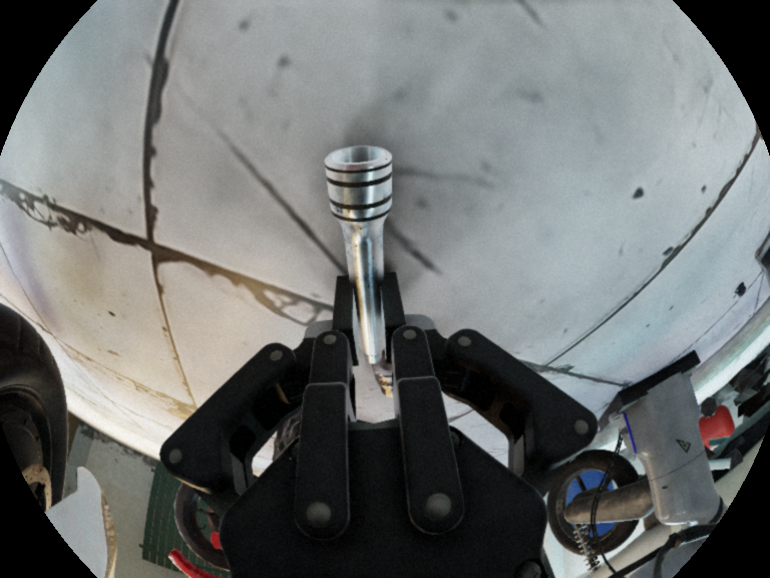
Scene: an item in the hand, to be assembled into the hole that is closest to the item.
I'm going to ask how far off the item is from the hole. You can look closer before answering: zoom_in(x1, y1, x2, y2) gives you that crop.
zoom_in(310, 280, 420, 390)
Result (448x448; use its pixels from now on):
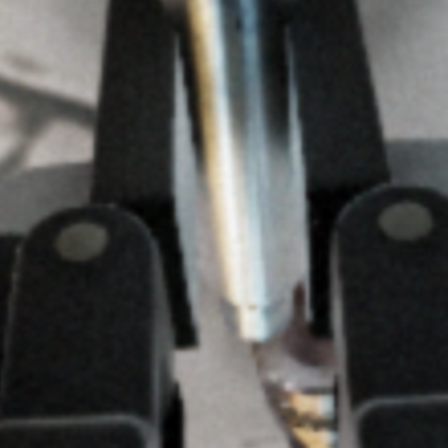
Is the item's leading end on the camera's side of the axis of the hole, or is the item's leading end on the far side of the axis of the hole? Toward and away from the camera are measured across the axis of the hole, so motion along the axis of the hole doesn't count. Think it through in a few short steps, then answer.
Leading end at x=257, y=309, hole at x=320, y=332
Gap along the axis ≈ 5.5 mm
Pushed straight in, it lands at x=262, y=326
Its miss has a component of 17.1 px away from the camera
Scale that way ≈ 5.45 px/mm
Offset = 17.1 / 5.45 = 3.1 mm
Final answer: Far side
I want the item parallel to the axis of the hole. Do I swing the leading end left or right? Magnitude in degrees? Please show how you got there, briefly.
Leading end at x=257, y=309
50 mm back along its center line: x=238, y=90
If it were straight, that would be at x=203, y=92
The difference has a component of 34.3 px right
At about 8.36 px/mm, that's 34.3 / 8.36 = 4.1 mm
Its tail end leans asin(4.1 / 50) = 5° that way, so its leading end points left
Final answer: Right, 5 deg
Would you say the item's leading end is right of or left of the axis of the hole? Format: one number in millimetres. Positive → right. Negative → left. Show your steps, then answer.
Leading end at x=257, y=309, hole at x=320, y=332
Gap along the axis ≈ 5.5 mm
Pushed straight in, it lands at x=262, y=326
Its miss has a component of 55.7 px left
Scale that way ≈ 6.39 px/mm
Offset = 55.7 / 6.39 = 8.7 mm
Final answer: -8.7
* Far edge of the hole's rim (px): x=312, y=298
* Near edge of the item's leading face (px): x=263, y=339
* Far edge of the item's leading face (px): x=251, y=279
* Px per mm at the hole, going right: 6.4
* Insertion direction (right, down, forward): [0.10, 0.70, 0.71]
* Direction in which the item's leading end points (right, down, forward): [0.01, 0.71, 0.71]
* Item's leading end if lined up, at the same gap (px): x=317, y=314
